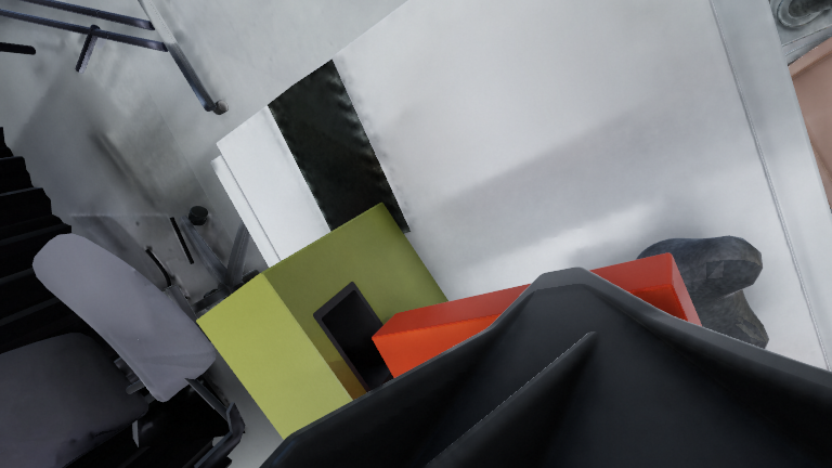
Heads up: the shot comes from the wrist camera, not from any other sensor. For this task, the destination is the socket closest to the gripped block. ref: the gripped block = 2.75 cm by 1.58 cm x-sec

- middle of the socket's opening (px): (363, 339)
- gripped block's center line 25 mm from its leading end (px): (455, 349)
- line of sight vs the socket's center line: 43.7°
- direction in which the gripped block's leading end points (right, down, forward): [-0.73, 0.29, 0.62]
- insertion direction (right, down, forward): [-0.73, 0.43, 0.54]
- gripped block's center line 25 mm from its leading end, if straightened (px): (454, 337)
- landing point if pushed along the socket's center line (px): (385, 362)

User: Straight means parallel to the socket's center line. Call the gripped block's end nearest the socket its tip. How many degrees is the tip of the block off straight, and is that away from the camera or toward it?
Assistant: 4.0°, away from the camera

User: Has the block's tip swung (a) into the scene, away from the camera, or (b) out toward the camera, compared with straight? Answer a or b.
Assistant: a

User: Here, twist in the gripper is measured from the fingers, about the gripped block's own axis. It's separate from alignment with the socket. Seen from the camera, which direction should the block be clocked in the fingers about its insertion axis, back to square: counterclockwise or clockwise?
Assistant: counterclockwise

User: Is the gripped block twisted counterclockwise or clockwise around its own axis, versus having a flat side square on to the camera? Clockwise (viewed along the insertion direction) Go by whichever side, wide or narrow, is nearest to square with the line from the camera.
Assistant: counterclockwise

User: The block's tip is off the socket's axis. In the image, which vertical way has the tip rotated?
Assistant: Up

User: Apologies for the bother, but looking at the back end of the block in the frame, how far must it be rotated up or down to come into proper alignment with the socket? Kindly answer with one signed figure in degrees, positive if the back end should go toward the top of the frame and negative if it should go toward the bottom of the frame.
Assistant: +8.7°

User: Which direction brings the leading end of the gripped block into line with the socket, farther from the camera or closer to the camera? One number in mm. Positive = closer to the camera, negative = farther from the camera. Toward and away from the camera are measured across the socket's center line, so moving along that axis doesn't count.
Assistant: 6.6
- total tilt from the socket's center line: 9.5°
